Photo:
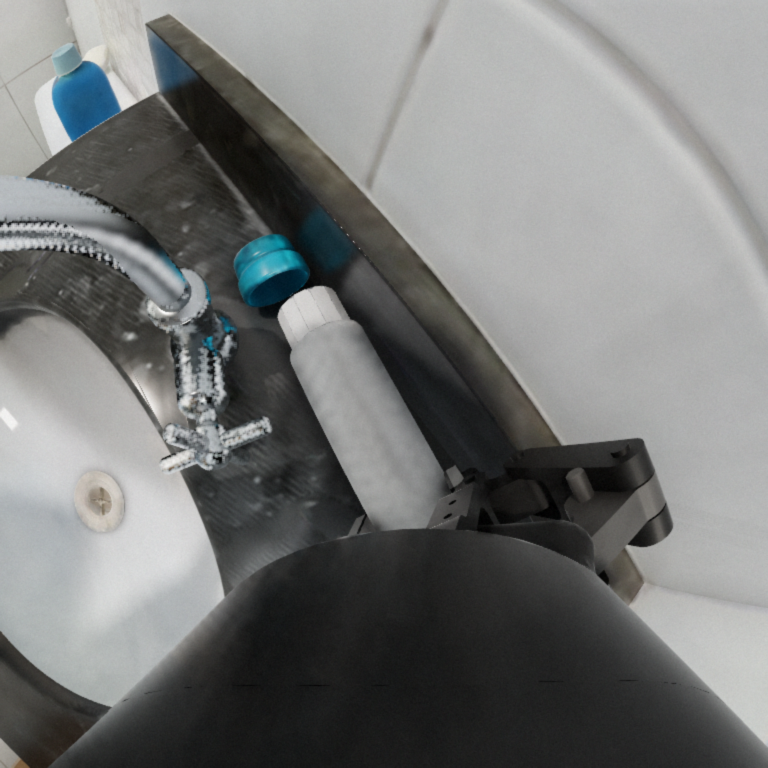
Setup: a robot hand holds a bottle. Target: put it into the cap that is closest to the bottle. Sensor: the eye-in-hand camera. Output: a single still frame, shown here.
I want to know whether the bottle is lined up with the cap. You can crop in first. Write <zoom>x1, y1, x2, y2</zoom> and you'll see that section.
<zoom>160, 170, 540, 550</zoom>
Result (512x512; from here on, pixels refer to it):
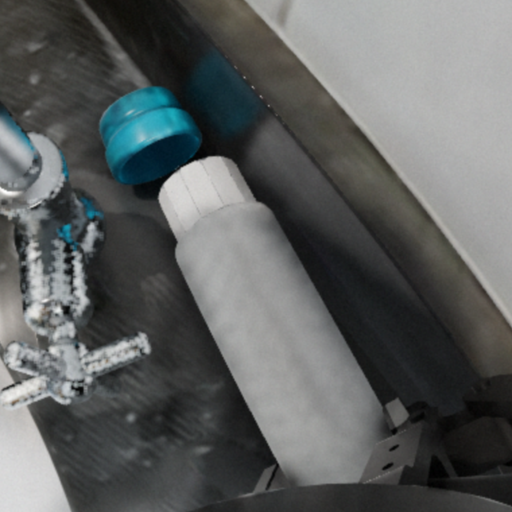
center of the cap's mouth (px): (159, 159)
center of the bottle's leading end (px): (197, 184)
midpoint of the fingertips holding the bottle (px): (346, 463)
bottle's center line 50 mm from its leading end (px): (253, 292)
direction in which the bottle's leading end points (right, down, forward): [-0.47, -0.85, 0.25]
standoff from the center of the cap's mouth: 17 mm
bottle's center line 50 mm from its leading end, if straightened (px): (256, 296)
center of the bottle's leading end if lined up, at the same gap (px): (177, 194)
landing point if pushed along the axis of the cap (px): (179, 149)

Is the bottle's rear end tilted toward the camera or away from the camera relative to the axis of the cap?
toward

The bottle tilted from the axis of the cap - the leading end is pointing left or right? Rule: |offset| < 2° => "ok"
ok

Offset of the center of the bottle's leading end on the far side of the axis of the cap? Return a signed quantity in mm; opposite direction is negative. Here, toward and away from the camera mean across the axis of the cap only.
0
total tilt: 12°
